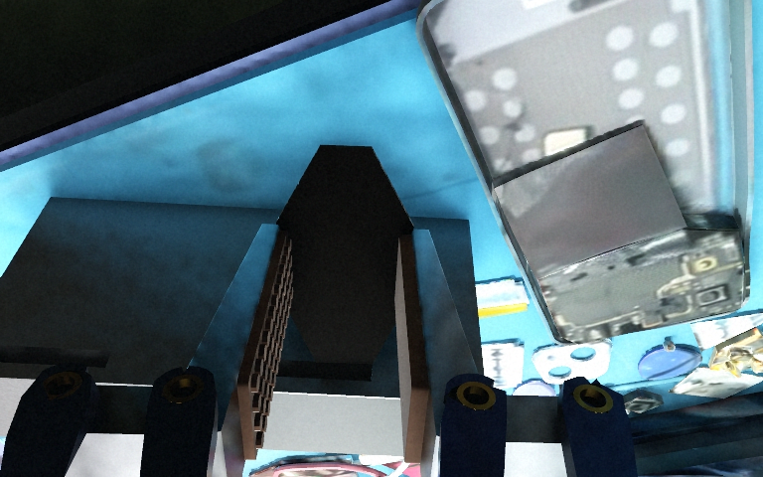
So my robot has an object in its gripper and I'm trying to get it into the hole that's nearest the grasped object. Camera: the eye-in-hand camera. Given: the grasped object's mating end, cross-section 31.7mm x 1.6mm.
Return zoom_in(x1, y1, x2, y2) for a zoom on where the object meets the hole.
zoom_in(200, 60, 560, 420)
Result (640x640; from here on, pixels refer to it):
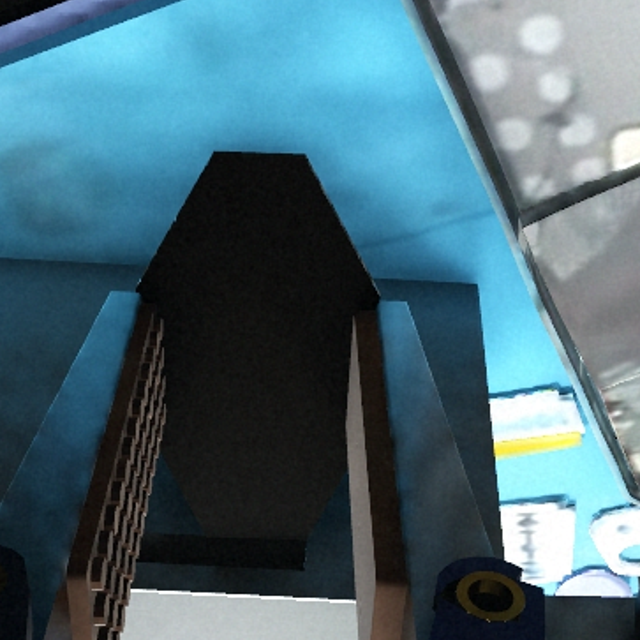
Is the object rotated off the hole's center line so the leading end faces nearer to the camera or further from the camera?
nearer
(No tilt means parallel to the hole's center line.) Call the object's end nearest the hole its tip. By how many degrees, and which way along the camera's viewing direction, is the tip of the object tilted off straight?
18° toward the camera
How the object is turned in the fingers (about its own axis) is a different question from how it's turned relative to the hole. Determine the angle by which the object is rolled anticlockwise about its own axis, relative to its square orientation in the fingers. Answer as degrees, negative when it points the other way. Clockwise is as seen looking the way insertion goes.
-1
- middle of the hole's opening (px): (196,549)
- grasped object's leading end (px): (256,535)
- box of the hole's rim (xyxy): [83, 529, 306, 570]
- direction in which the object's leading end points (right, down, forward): [-0.04, 0.88, 0.48]
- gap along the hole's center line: 4.2 mm
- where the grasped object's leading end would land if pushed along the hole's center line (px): (256,548)
